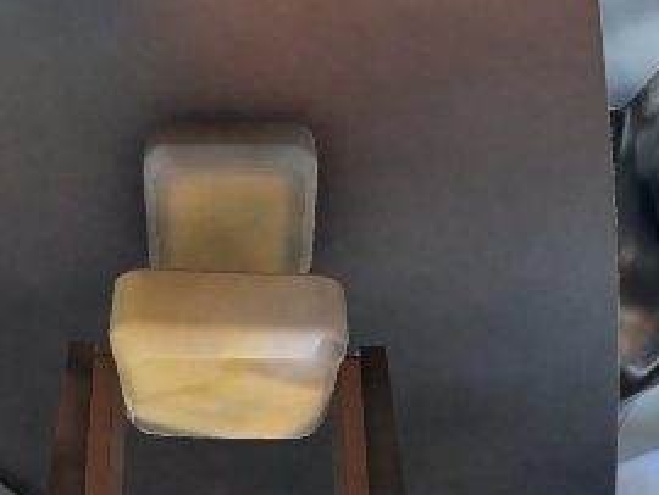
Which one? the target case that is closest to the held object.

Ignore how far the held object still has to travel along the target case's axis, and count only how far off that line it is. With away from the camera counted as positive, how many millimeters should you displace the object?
6.4 mm

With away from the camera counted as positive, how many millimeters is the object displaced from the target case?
-6.4 mm

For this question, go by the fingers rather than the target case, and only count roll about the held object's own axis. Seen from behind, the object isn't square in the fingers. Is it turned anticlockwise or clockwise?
clockwise

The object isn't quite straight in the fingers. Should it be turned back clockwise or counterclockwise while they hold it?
It should be turned back counterclockwise, 2 degrees.

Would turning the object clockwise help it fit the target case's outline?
No.

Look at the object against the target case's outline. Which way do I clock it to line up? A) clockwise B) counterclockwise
B

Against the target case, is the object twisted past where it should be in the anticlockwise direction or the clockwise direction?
clockwise

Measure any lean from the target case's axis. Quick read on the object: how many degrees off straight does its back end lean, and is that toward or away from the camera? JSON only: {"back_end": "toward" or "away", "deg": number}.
{"back_end": "away", "deg": 16}

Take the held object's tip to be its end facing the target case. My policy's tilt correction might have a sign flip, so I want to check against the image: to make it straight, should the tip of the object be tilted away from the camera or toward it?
The tip should be tilted away from the camera.

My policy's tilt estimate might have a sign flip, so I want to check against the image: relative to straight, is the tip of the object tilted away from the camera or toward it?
The tip is tilted toward the camera.
